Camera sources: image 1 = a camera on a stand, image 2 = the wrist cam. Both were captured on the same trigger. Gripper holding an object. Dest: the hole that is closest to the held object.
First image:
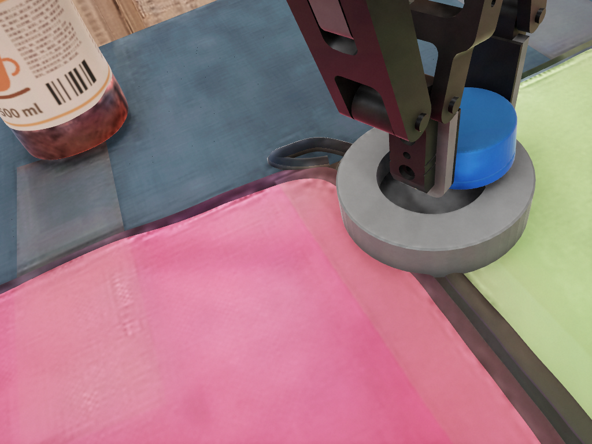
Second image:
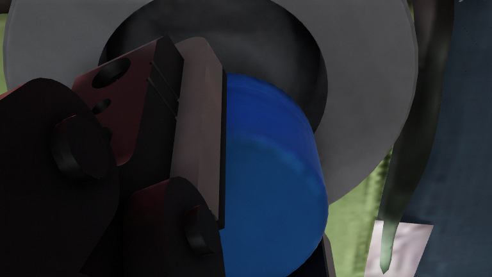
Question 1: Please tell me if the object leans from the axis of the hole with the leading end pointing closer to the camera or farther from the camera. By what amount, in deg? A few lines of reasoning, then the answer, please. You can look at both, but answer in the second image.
Leading end at (213, 158)
10 mm back along its center line: (215, 192)
If it were straight, that would be at (212, 192)
The difference has a component of 0.5 px closer to the camera
At about 4.03 px/mm, that's 0.5 / 4.03 = 0.1 mm
Its tail end leans asin(0.1 / 10) = 1° that way, so its leading end points farther from the camera
Answer: farther, 1°
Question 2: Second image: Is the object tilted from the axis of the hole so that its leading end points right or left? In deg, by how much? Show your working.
Leading end at (213, 158)
10 mm back along its center line: (215, 192)
If it were straight, that would be at (212, 192)
The difference has a component of 2.9 px right
At about 5.46 px/mm, that's 2.9 / 5.46 = 0.5 mm
Its tail end leans asin(0.5 / 10) = 3° that way, so its leading end points left
Answer: left, 3°
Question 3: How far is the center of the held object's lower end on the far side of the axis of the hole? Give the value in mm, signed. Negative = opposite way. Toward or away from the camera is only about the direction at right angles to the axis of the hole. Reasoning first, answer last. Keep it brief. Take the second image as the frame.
The second image: leading end at (213, 158), hole at (213, 96)
The first image: leading end at (459, 155), hole at (431, 172)
Let g be the gap along the axis, d the offset away from the second image's camera, and s the offset to the right in the second image
s ≈ 0.4 mm
In the second image it looks 12.1 mm out along the axis: 0.55 g + 0.84 d = 12.1
In the first image it looks 10.9 mm across the axis (right is positive): 0.87 d - 0.48 s = 10.9
Solving: g = 2.5 mm, d = 12.7 mm
Answer: 12.7
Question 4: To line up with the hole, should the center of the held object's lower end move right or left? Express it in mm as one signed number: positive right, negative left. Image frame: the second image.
-0.4
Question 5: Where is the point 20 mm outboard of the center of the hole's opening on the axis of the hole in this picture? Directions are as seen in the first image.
(431, 134)
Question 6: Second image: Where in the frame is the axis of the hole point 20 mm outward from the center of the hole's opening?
(210, 164)
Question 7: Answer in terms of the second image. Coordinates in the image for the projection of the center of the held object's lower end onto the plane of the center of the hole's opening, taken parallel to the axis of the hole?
(213, 149)
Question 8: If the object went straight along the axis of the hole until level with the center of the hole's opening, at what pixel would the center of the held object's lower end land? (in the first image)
(459, 160)
